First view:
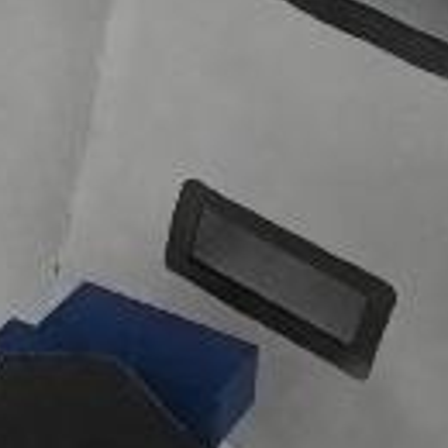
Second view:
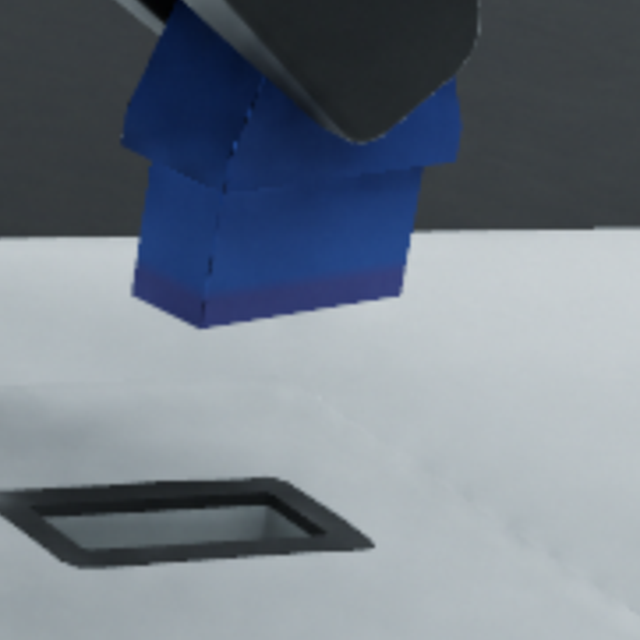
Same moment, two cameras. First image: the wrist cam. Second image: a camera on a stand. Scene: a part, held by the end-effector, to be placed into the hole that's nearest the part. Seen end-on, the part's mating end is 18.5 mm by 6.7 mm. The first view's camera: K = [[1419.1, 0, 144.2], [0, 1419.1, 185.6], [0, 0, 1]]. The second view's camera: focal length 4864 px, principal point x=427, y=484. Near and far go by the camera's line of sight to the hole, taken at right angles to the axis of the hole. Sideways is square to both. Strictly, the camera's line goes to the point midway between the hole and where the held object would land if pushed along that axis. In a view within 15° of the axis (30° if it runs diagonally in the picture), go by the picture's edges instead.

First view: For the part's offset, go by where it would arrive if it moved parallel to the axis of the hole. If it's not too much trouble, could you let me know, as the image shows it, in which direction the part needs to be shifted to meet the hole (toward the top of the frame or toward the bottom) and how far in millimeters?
Toward the bottom of the frame, 2.9 mm
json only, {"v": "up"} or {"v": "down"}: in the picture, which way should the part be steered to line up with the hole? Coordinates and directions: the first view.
{"v": "down"}
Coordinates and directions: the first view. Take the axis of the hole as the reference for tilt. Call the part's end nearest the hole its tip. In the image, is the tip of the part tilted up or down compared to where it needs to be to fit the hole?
up
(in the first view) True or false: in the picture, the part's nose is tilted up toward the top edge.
True
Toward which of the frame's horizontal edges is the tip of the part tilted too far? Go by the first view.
Toward the top edge
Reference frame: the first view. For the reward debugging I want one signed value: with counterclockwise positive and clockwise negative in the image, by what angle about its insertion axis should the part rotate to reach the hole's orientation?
-11°
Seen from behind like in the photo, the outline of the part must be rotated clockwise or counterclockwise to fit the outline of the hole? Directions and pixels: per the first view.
clockwise
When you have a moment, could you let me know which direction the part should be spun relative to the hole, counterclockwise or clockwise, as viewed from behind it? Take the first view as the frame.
Clockwise
